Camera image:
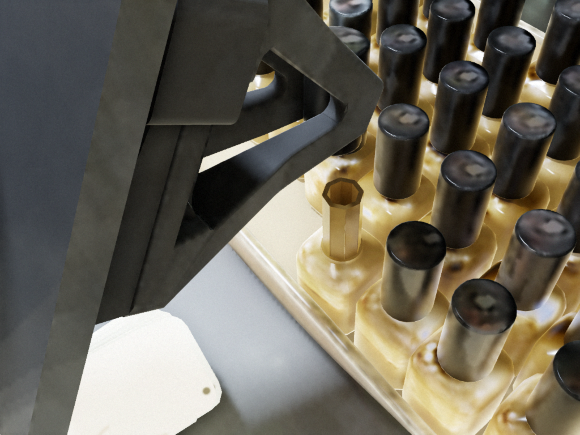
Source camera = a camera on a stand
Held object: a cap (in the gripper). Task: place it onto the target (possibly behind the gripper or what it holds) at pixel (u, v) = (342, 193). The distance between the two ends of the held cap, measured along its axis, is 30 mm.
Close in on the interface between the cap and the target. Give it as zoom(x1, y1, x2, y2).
zoom(240, 90, 380, 230)
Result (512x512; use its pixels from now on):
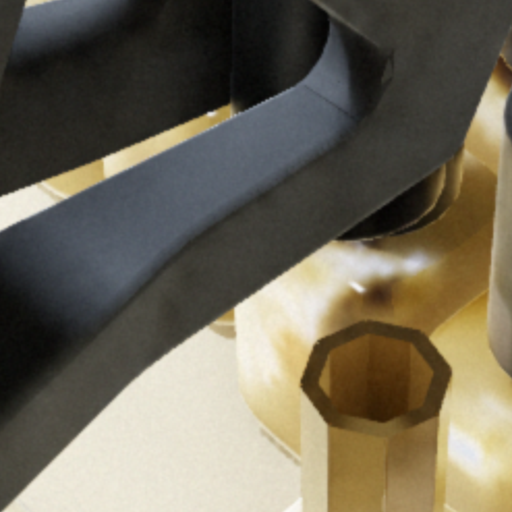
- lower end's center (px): (337, 180)
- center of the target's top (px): (376, 377)
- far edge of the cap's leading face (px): (337, 117)
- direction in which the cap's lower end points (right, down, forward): [0.00, 0.72, 0.70]
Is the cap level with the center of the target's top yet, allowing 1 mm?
no
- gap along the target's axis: 16.3 mm
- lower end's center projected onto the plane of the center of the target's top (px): (337, 324)
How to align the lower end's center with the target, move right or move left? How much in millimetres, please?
right, 3.1 mm
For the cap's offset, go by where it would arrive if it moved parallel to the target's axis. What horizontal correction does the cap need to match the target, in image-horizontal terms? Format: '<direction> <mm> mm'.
right 3.1 mm
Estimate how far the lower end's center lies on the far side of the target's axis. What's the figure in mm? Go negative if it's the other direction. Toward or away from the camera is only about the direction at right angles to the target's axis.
5.4
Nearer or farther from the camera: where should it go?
nearer
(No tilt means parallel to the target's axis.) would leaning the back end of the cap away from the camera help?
no
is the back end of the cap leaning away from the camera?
yes
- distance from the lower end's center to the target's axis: 6.3 mm
